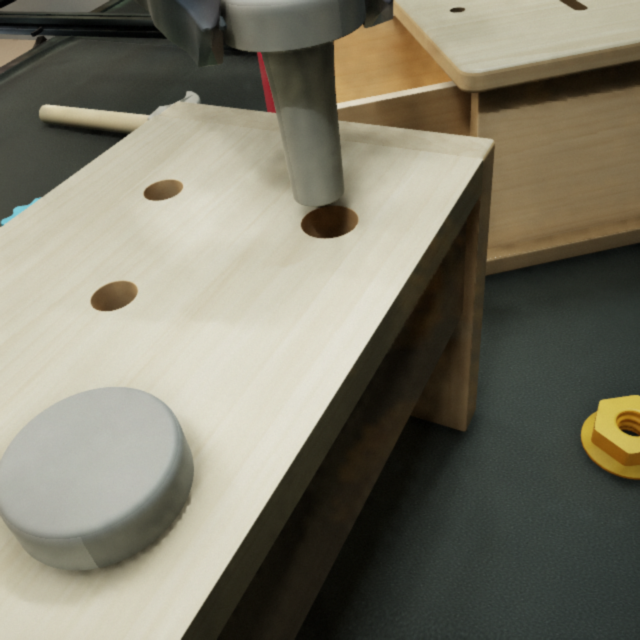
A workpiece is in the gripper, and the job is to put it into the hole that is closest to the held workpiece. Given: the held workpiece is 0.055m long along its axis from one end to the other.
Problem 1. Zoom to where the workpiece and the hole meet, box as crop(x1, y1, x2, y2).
crop(80, 0, 450, 370)
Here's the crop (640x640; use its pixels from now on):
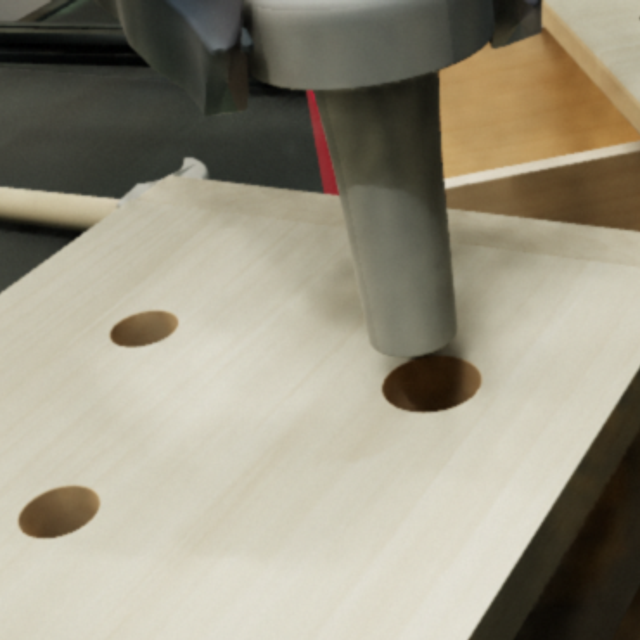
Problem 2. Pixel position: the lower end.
[413, 334]
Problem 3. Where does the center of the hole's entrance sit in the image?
[431, 383]
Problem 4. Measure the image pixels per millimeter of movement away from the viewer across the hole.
3.5
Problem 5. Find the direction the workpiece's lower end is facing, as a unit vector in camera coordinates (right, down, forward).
[0.13, 0.75, 0.64]
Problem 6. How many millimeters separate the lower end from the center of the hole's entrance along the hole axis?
6 mm
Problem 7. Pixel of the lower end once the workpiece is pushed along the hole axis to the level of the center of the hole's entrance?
[417, 365]
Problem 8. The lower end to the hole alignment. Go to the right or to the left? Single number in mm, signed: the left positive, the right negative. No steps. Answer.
-2
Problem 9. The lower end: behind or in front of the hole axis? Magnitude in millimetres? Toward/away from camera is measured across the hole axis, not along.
Behind, 6 mm
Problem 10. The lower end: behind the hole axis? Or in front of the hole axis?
Behind
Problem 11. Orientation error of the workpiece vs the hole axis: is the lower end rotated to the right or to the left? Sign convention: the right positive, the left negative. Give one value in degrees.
1
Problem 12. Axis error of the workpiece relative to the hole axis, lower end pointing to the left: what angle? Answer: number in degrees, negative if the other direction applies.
-1
